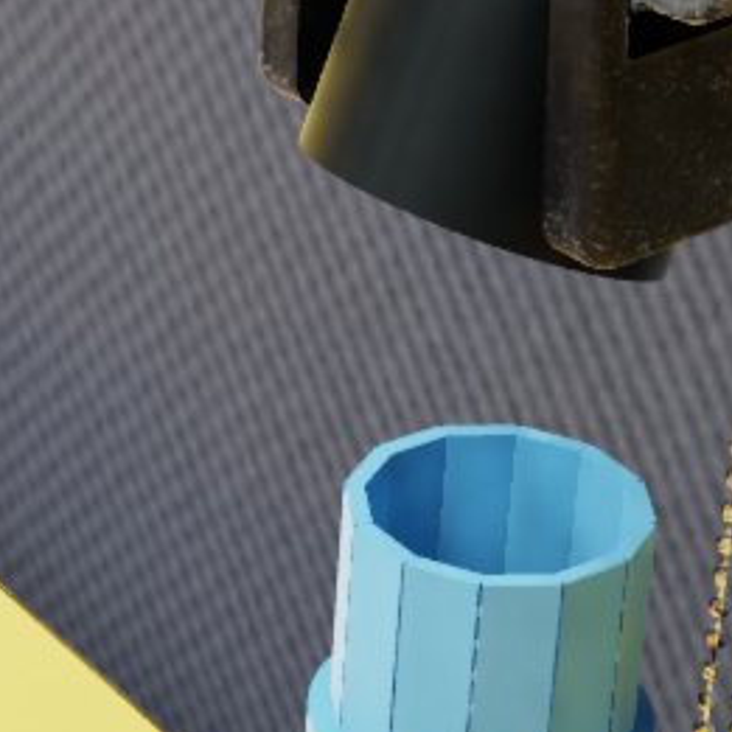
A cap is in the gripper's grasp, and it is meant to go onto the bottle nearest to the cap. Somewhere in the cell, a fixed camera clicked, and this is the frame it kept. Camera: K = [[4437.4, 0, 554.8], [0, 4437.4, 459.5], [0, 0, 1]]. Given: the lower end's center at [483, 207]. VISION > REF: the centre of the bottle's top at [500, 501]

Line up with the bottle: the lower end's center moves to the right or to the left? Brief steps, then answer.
Lower end at [483, 207], bottle at [500, 501]
Gap along the axis ≈ 38.3 mm
Pushed straight on, it lands at [454, 547]
Its miss has a component of 41.6 px to the left
Scale that way ≈ 9.9 px/mm
Offset = 41.6 / 9.9 = 4.2 mm
Answer: right
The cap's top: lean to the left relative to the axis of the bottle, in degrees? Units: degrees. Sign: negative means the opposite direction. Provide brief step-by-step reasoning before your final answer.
Lower end at [483, 207]
10 mm back along its center line: [518, 110]
If it were straight, that would be at [490, 114]
The difference has a component of 27.5 px to the right
At about 10.54 px/mm, that's 27.5 / 10.54 = 2.6 mm
Its top leans asin(2.6 / 10) = 15° that way, so its lower end points to the left
Answer: -15
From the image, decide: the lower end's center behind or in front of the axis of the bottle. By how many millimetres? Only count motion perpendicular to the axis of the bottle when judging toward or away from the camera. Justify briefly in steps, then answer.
Lower end at [483, 207], bottle at [500, 501]
Gap along the axis ≈ 38.3 mm
Pushed straight on, it lands at [454, 547]
Its miss has a component of 48.8 px toward the viewer
Scale that way ≈ 5.18 px/mm
Offset = 48.8 / 5.18 = 9.4 mm
Answer: 9.4 mm in front
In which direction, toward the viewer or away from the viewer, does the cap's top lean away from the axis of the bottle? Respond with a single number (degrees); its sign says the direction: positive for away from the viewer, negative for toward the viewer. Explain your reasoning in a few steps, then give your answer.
If it were straight, the cap would be seen about 63° from end-on
It's seen about 81° from end-on
Its top leans 81 - 63 = 18° away from the viewer, so its lower end points toward the viewer
Answer: 18
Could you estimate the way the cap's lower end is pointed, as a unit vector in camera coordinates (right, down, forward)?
[-0.34, 0.92, 0.21]
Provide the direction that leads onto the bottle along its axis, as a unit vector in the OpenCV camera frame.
[-0.08, 0.86, 0.51]
